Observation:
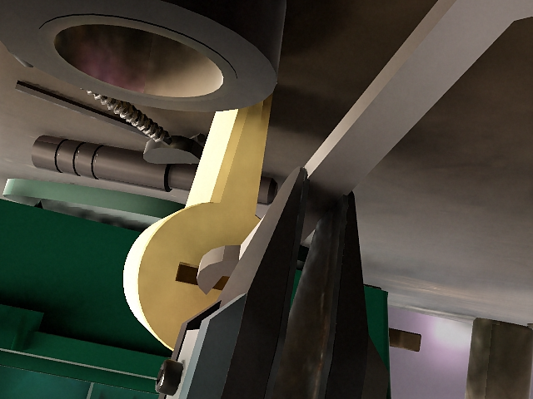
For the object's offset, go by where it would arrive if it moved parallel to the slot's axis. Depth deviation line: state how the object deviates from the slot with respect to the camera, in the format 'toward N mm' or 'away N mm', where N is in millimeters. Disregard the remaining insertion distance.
away 2.5 mm

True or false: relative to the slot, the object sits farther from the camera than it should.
True

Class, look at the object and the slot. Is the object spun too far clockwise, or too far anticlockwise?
clockwise

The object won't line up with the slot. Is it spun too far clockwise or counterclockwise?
It's spun 6° too far clockwise.

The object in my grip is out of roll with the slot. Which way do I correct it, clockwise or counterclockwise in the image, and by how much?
Counterclockwise, by 6°.

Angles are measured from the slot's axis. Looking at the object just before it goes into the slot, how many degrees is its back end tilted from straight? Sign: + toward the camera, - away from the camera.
-3°

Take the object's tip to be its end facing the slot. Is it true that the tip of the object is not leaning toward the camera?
No

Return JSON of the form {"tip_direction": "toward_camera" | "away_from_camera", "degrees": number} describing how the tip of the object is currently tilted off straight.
{"tip_direction": "toward_camera", "degrees": 3}

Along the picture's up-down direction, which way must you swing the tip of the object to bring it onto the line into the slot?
Upward

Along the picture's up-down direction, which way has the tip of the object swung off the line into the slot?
Downward

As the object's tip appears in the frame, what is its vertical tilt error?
Tip tilted down

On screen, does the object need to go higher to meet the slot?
Yes

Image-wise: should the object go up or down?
Up

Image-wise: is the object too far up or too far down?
Too far down
